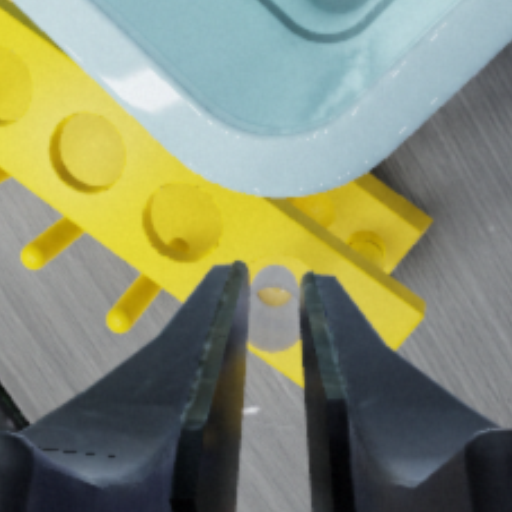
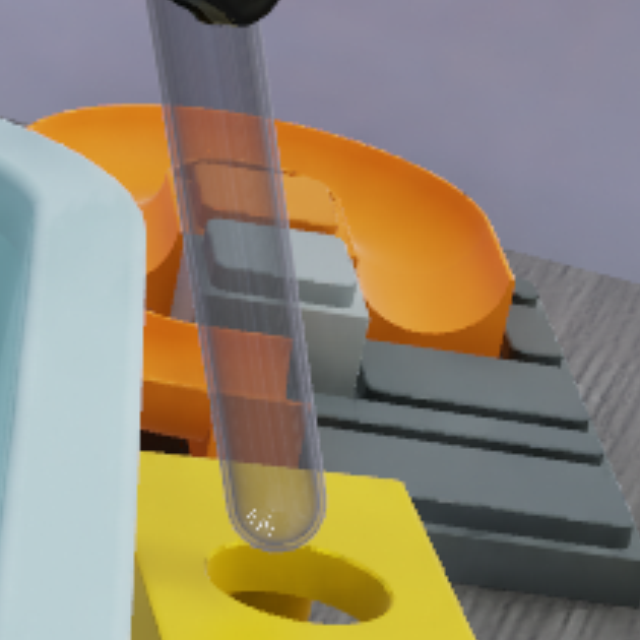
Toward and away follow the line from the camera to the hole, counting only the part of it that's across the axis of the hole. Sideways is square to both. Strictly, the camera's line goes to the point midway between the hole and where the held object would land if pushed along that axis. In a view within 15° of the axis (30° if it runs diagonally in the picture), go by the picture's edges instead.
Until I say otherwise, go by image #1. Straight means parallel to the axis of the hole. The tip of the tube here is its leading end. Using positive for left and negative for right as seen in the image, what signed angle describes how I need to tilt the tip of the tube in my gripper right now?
-1.6°

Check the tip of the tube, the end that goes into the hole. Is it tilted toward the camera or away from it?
Away from it

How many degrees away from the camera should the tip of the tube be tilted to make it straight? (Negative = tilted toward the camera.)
-19.2°

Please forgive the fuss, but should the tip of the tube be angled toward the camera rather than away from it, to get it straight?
Yes

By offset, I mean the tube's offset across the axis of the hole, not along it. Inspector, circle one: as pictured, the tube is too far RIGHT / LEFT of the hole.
Left

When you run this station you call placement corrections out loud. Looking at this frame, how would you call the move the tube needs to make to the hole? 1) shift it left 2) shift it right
2

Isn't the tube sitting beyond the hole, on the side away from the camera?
No
